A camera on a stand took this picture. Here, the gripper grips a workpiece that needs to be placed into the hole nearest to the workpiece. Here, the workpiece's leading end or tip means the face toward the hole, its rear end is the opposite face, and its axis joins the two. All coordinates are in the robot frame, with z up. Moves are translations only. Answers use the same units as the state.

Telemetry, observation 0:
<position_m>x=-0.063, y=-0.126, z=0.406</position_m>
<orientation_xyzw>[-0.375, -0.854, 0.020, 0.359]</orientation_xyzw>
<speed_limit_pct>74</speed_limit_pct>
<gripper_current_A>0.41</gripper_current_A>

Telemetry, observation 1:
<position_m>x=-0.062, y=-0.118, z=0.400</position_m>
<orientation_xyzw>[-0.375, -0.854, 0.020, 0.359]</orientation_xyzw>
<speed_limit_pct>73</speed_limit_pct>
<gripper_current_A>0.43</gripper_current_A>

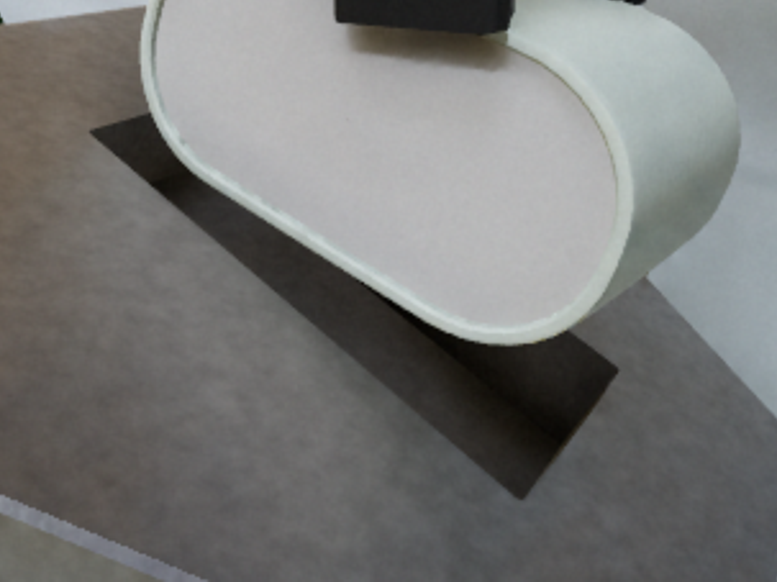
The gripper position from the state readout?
x=-0.062, y=-0.118, z=0.400
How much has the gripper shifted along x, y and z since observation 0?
x=0.001, y=0.008, z=-0.006
